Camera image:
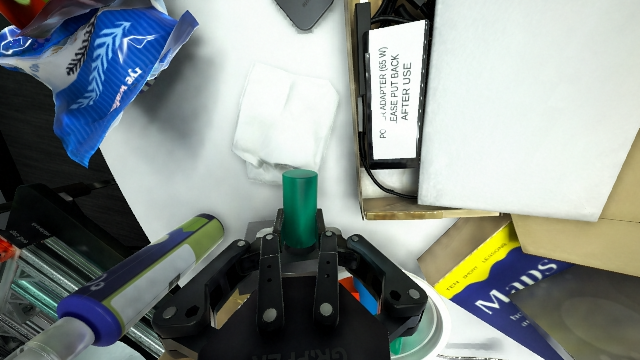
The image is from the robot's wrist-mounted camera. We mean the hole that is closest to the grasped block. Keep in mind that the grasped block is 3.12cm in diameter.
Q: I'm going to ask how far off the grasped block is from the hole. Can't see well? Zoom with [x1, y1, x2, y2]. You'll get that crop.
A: [230, 160, 360, 290]
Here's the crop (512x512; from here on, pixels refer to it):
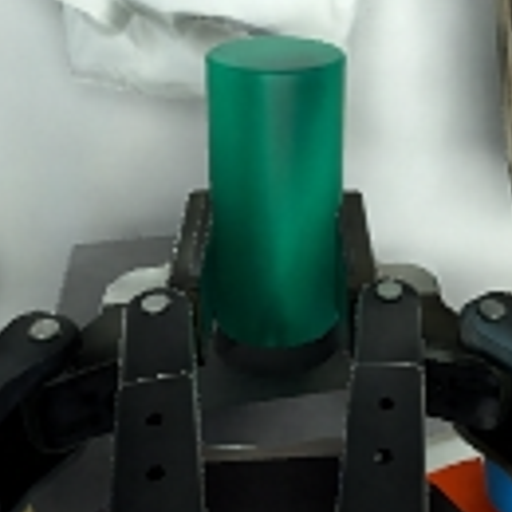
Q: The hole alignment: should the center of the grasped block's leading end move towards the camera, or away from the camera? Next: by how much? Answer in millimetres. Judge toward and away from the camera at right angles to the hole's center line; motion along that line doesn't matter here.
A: towards, 0.1 mm
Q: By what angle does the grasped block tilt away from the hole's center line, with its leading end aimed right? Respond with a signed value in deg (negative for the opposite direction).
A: 0
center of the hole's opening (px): (277, 334)
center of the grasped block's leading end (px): (277, 310)
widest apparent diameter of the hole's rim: 129 px
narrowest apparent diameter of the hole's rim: 79 px
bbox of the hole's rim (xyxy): [212, 297, 341, 377]
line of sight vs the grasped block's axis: 56°
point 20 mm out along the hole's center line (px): (276, 264)
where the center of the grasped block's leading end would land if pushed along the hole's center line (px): (277, 334)
